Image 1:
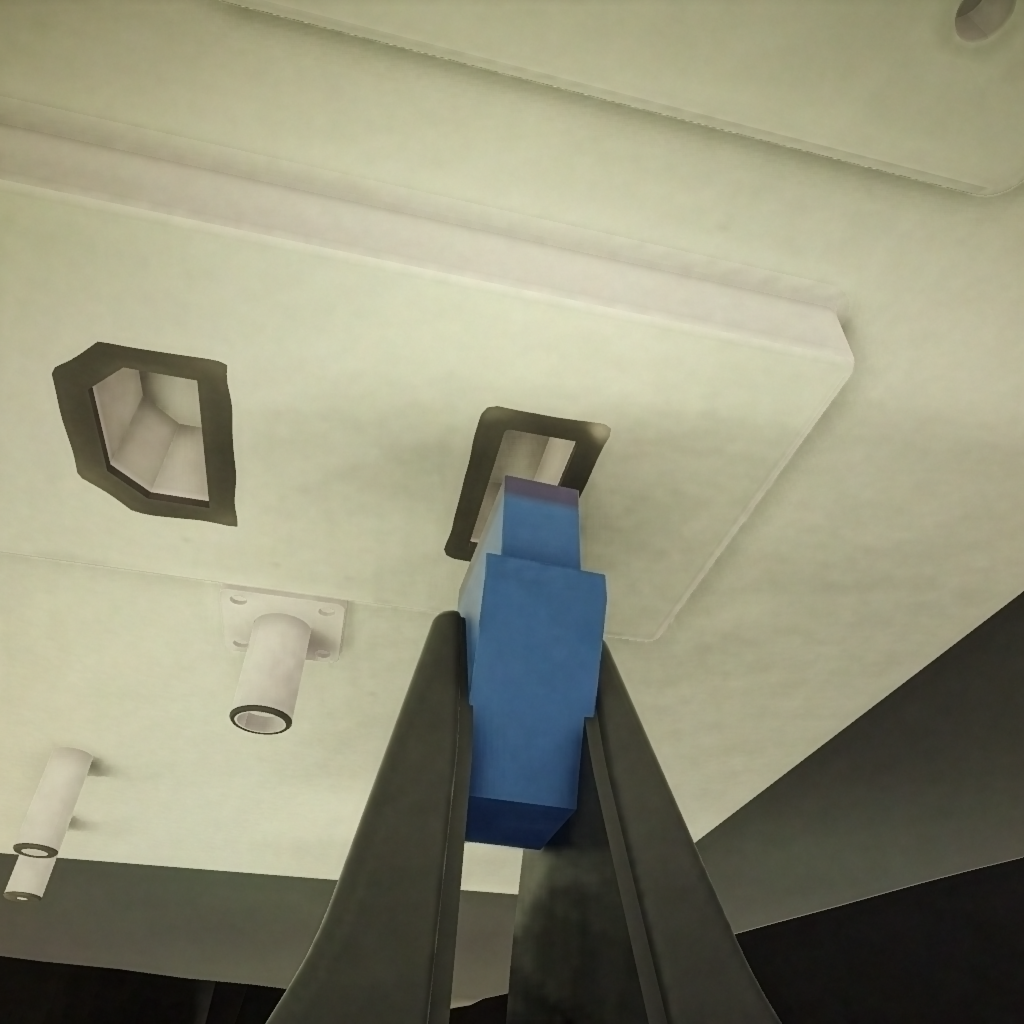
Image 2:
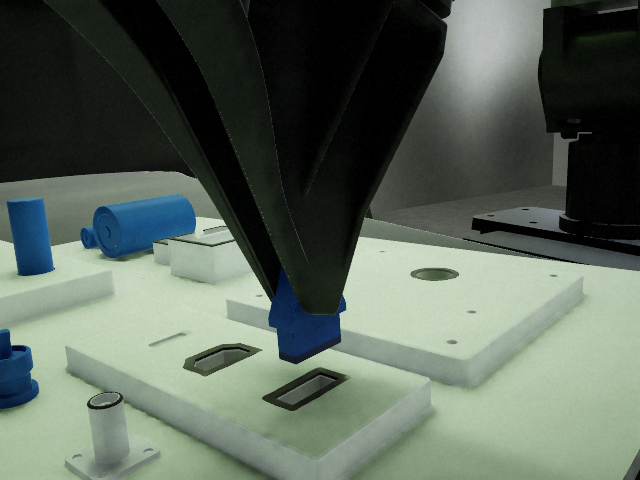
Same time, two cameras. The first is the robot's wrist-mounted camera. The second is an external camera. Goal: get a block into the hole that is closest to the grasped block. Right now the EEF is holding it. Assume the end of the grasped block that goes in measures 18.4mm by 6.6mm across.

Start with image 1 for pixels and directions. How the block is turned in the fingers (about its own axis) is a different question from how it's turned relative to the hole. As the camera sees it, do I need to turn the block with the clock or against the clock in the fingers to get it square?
against
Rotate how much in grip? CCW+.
+2°
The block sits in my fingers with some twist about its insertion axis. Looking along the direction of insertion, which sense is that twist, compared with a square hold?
Clockwise
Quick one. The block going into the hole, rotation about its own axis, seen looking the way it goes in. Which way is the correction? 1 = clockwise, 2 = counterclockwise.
2
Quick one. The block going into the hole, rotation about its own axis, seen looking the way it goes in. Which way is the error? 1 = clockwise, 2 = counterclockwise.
1
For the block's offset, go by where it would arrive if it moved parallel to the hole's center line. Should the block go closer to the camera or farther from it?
Farther
